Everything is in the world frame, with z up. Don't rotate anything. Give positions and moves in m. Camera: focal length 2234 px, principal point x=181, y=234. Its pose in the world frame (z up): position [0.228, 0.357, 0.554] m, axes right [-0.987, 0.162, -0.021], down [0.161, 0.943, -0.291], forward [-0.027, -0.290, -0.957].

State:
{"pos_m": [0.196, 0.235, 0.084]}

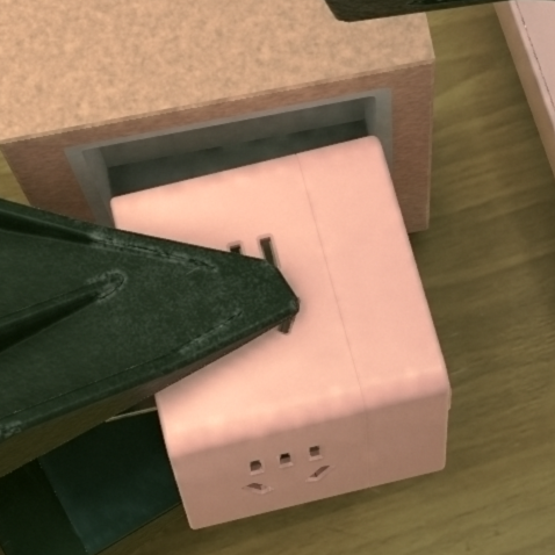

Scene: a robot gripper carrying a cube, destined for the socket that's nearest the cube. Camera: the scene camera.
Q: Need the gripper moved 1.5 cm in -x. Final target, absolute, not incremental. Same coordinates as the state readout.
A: [0.181, 0.235, 0.084]
